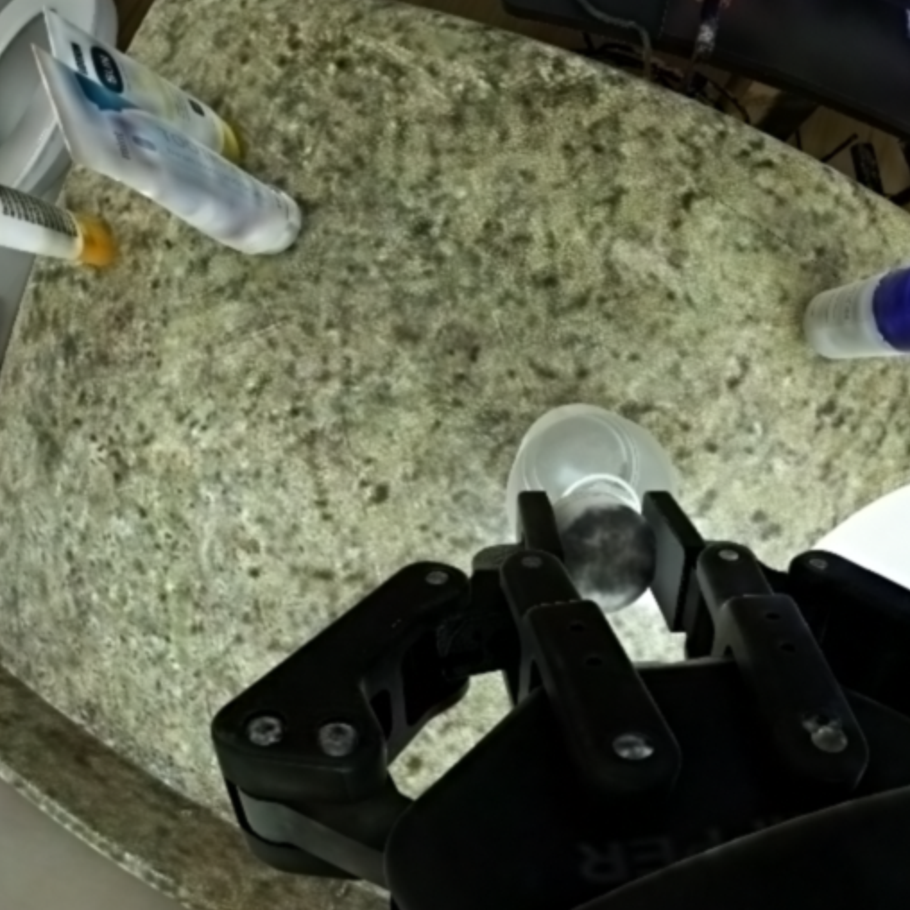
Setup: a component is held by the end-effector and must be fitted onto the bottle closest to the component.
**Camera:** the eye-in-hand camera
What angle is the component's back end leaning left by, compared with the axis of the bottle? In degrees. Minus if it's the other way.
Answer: -7
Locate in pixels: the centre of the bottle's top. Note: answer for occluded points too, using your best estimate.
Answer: (605, 530)
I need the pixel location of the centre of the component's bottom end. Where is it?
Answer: (589, 540)
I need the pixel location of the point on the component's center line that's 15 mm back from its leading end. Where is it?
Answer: (599, 554)
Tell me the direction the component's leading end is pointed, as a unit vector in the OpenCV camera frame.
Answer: [0.01, -0.08, 1.00]
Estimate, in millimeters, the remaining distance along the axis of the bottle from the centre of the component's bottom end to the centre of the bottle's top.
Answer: Unclear from nearly end-on: probably 6 to 26 mm. A side view would help.
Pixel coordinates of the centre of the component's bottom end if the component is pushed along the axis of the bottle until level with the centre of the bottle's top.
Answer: (586, 531)
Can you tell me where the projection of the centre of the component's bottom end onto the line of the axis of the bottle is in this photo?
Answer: (608, 539)
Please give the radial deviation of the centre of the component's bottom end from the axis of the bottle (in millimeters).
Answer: 5.4
